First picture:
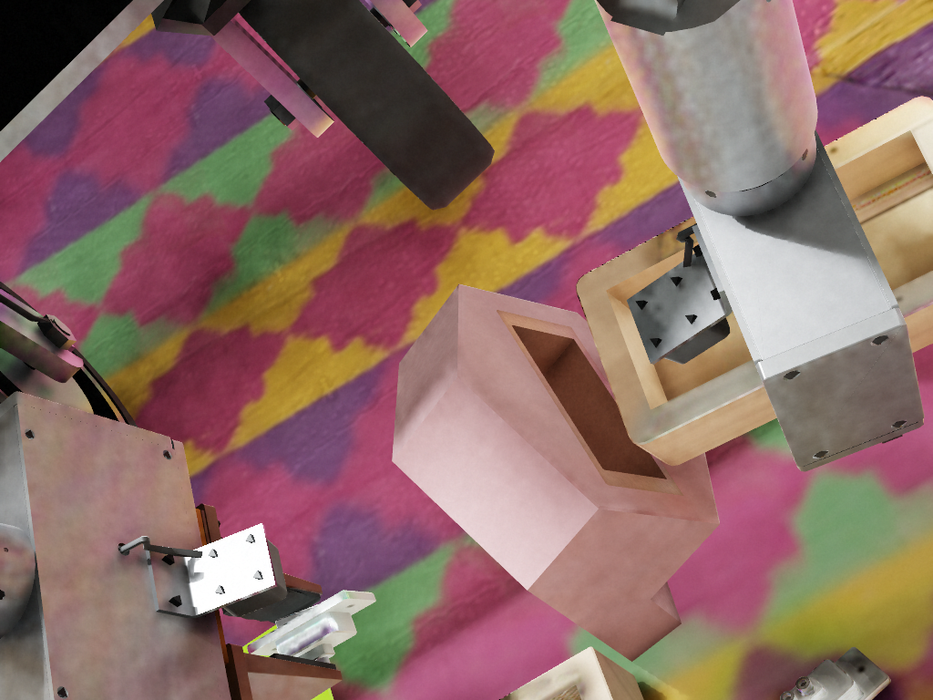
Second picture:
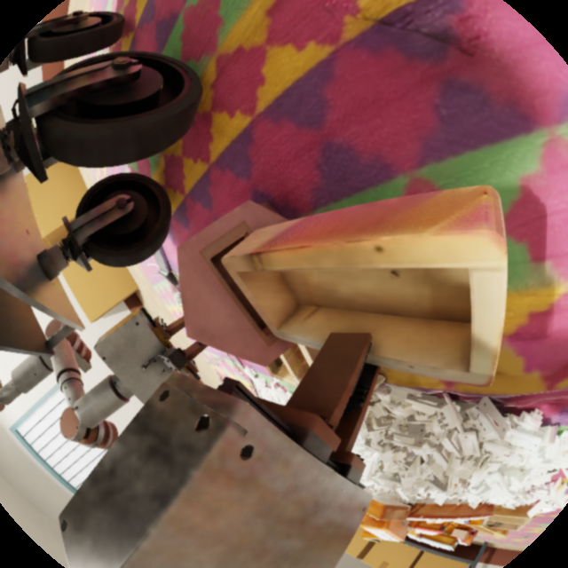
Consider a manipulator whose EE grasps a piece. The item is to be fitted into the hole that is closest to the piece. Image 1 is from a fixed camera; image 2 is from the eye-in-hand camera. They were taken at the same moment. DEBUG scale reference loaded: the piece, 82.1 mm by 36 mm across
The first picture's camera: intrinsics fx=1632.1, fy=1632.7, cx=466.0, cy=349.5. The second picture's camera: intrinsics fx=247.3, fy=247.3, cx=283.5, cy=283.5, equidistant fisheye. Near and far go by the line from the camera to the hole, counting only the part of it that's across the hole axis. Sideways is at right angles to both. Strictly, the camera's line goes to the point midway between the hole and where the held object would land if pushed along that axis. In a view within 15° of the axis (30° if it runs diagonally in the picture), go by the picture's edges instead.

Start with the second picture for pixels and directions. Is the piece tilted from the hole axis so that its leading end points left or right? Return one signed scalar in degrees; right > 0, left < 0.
-23
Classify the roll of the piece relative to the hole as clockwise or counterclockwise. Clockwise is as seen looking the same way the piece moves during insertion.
counterclockwise
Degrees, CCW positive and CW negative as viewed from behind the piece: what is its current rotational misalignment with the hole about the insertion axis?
3°
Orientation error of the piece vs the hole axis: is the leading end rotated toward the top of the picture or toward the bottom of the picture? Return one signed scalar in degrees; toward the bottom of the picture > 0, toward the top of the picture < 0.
0
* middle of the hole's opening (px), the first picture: [587, 400]
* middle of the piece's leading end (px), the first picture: [618, 374]
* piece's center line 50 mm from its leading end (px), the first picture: [723, 321]
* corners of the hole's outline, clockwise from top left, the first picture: [510, 324], [573, 338], [667, 479], [603, 469]
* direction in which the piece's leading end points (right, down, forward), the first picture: [-0.84, 0.44, 0.32]
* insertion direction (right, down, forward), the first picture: [-0.55, 0.71, 0.43]
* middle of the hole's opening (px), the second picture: [256, 284]
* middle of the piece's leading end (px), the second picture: [264, 286]
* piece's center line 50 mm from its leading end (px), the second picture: [308, 289]
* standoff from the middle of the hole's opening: 18.3 mm
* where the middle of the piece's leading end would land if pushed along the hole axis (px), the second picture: [259, 285]
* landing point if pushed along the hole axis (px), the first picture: [593, 405]
